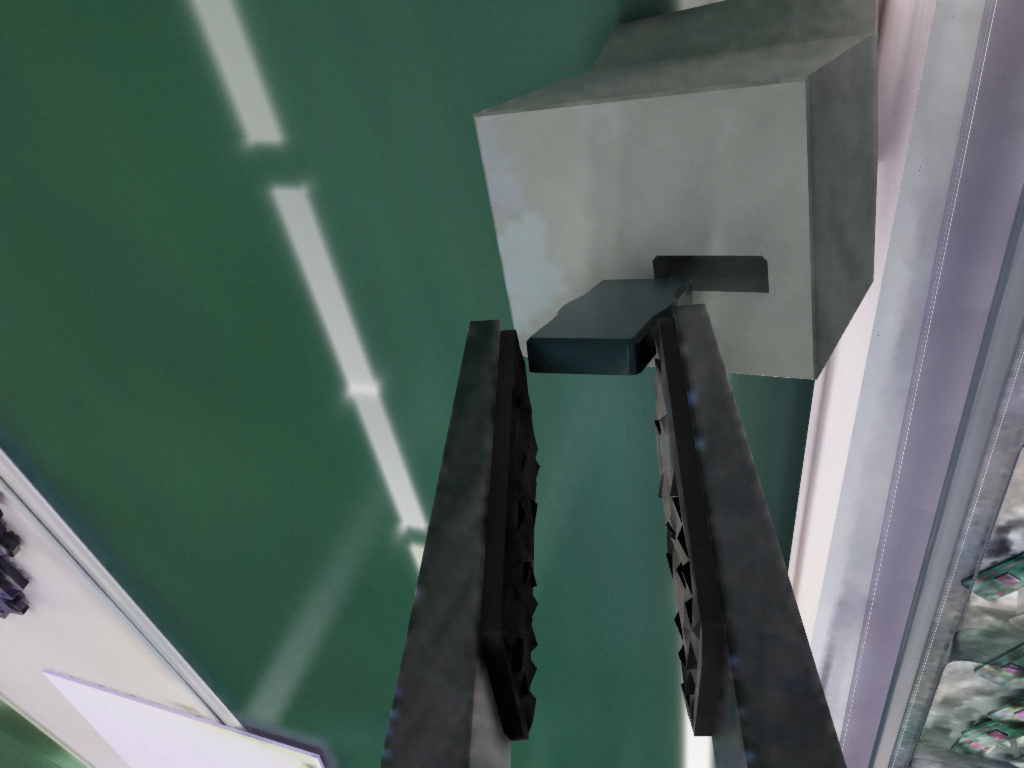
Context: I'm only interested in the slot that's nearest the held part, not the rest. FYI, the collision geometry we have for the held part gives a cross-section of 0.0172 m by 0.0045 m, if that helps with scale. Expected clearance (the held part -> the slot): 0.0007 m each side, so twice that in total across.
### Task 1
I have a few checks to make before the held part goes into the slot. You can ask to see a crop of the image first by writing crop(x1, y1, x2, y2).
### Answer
crop(480, 40, 920, 480)
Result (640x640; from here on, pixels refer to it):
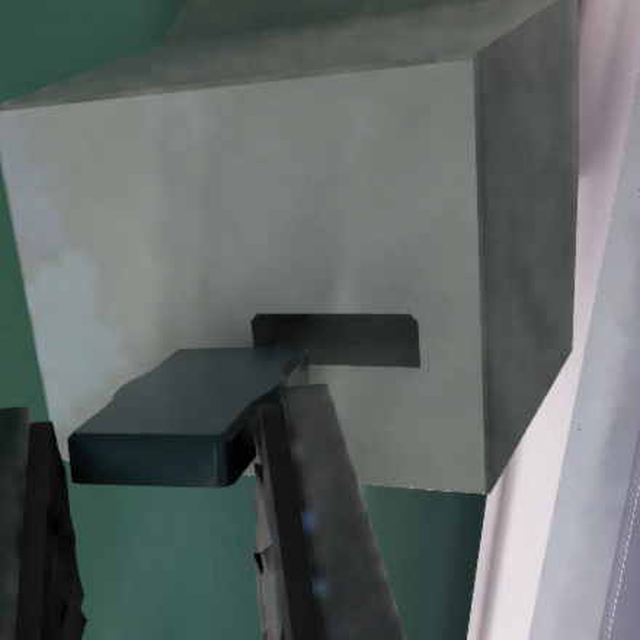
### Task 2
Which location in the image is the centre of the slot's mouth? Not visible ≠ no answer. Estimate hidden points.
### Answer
(332, 339)
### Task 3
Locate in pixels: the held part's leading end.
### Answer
(242, 366)
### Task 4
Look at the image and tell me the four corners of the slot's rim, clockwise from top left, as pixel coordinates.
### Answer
(250, 313), (417, 313), (420, 367), (255, 363)
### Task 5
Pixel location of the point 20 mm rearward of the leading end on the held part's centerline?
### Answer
(188, 418)
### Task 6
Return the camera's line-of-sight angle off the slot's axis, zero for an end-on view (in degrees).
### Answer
28
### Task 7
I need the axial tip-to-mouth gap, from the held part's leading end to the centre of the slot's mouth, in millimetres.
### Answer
4
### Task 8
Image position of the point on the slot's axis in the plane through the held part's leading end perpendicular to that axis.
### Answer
(320, 351)
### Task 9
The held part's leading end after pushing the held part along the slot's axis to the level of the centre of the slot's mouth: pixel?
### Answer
(255, 354)
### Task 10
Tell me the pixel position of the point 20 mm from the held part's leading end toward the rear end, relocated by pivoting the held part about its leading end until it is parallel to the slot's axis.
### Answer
(160, 439)
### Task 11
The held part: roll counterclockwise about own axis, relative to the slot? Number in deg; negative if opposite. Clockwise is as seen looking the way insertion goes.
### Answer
-1
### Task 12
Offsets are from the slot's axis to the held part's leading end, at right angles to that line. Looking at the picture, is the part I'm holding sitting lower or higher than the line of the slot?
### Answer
lower
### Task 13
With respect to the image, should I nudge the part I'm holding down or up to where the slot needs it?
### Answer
up
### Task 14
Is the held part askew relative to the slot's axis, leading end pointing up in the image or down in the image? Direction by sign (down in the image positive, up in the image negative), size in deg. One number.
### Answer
8
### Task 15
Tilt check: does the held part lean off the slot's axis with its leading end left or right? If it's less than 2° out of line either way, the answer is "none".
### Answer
left
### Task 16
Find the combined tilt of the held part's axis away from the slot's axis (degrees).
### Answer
11
